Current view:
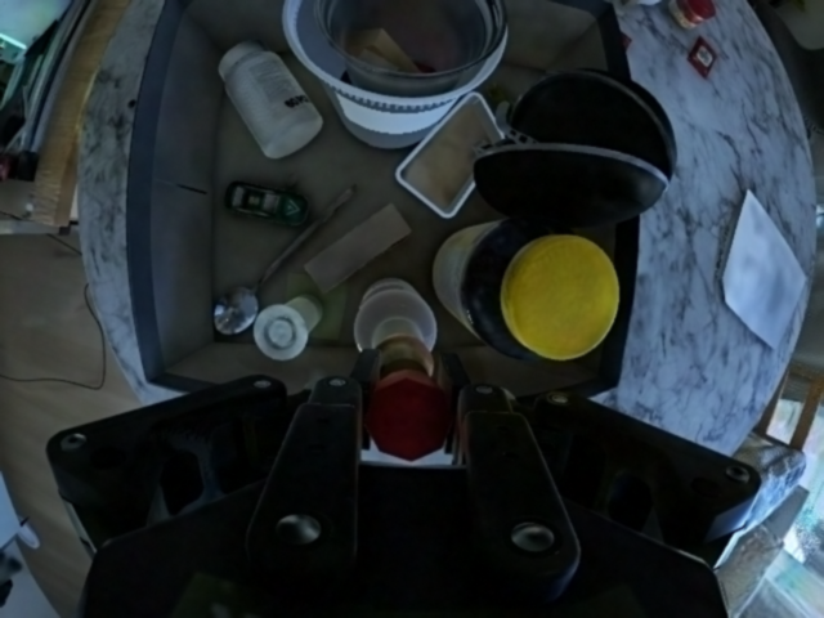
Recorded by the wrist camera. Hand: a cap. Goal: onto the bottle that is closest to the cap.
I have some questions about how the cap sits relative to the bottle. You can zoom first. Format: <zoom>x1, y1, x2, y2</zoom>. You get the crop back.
<zoom>350, 320, 500, 470</zoom>
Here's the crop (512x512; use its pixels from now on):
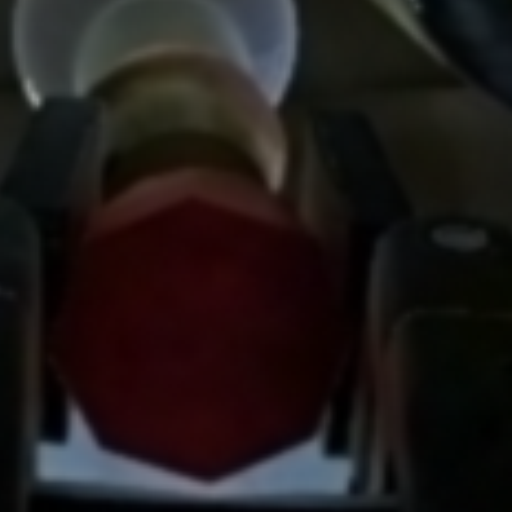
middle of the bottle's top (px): (186, 211)
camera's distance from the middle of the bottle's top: 13.4 cm
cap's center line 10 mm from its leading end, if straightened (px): (208, 345)
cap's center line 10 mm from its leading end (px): (201, 328)

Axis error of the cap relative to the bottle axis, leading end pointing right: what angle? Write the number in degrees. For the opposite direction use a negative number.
2
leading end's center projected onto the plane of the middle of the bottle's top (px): (185, 216)
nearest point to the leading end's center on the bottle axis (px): (200, 291)
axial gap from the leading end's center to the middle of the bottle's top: 21 mm
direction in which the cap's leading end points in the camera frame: [-0.02, -0.01, 1.00]
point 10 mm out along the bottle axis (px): (192, 247)
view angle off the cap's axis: 16 degrees
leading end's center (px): (199, 296)

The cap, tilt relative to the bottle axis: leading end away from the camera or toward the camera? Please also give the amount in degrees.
9 degrees away
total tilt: 9 degrees
